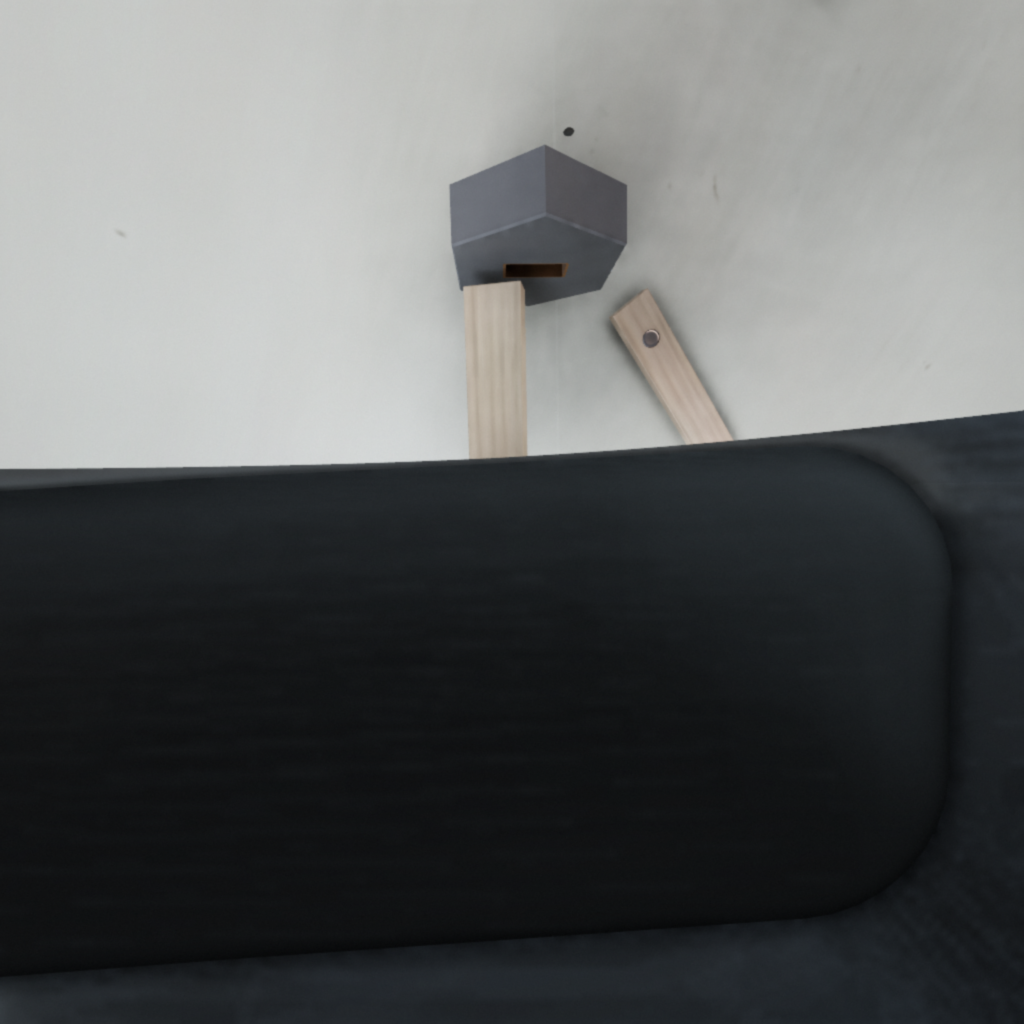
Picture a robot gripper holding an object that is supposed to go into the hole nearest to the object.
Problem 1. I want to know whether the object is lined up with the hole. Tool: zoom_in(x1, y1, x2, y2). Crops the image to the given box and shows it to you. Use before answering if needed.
zoom_in(310, 140, 680, 510)
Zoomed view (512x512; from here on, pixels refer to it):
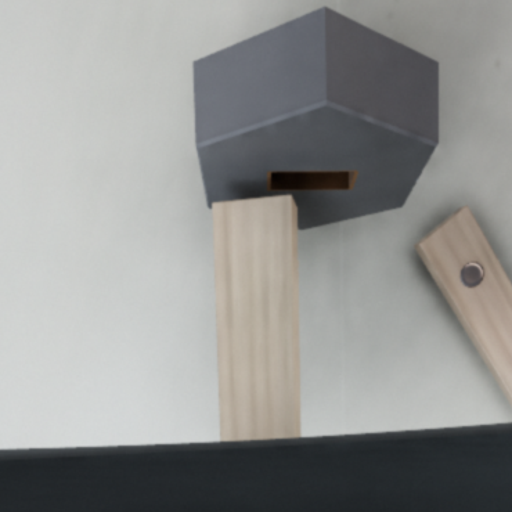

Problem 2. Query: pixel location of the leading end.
(255, 204)

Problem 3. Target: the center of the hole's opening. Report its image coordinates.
(311, 180)

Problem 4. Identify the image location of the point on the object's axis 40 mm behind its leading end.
(260, 394)

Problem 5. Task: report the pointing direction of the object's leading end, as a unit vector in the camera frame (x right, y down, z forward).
[-0.02, -0.99, -0.14]

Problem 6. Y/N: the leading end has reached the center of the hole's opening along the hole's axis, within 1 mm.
no

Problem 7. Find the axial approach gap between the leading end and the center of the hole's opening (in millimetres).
6 mm

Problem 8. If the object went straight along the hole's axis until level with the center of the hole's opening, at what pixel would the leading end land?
(254, 173)

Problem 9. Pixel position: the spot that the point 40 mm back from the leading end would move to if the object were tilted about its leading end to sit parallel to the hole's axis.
(260, 394)

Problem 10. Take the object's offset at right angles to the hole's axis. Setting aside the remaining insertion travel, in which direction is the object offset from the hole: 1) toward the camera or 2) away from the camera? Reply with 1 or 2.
1

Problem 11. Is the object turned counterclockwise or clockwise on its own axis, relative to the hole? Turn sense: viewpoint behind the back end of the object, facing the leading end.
counterclockwise

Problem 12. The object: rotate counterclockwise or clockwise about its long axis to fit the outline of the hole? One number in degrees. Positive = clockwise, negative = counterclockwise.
14

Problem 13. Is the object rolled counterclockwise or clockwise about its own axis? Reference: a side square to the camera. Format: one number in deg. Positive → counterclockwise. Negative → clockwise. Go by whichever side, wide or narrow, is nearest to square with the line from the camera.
13

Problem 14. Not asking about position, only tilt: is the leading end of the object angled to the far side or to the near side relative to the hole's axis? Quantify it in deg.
near side, 3 deg
